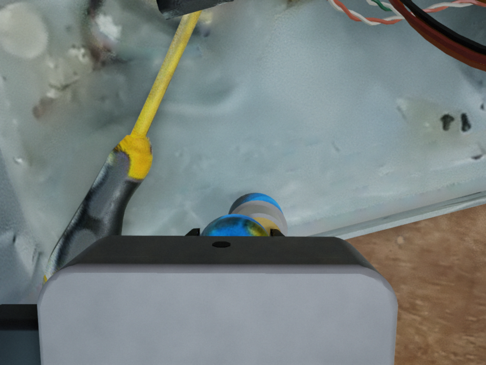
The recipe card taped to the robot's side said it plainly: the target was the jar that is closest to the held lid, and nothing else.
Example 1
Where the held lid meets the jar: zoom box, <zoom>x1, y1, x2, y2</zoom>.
<zoom>160, 180, 340, 360</zoom>
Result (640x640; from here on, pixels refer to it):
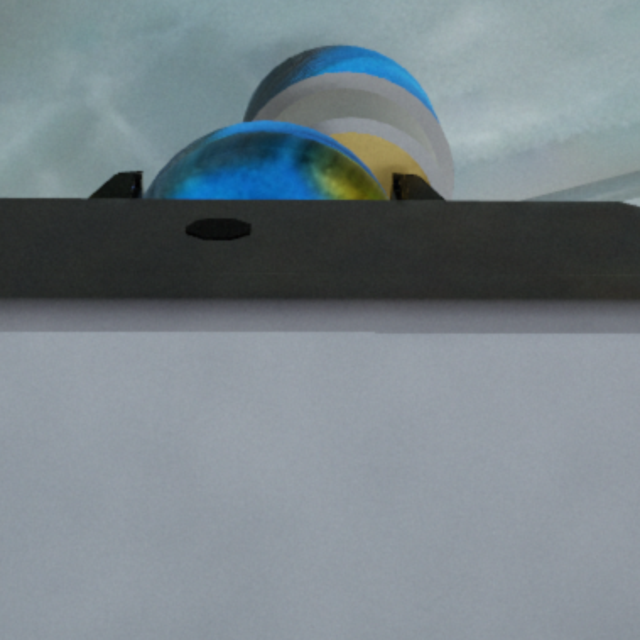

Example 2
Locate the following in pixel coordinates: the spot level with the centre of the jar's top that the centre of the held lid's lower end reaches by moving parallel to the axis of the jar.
(266, 224)

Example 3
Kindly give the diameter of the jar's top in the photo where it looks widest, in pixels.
206

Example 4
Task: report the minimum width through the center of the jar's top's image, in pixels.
195

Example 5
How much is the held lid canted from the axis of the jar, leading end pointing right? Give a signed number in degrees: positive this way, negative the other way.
-1

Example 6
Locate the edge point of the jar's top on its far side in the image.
(354, 315)

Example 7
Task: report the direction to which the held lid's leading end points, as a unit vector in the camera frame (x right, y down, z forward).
[-0.02, -0.01, 1.00]

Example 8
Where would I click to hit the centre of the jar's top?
(349, 217)

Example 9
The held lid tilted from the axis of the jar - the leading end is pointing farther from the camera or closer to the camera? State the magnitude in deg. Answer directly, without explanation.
9° farther

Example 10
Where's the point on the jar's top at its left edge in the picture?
(246, 222)

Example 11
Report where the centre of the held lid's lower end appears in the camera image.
(265, 255)

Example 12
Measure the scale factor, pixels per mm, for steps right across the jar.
7.6

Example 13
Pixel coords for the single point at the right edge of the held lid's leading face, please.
(400, 247)

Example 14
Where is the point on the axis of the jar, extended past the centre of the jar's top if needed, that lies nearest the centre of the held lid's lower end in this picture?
(354, 247)

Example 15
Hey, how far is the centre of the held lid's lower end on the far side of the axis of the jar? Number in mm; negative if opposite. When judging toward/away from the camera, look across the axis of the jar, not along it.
0

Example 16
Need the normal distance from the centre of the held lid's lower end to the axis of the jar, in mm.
11
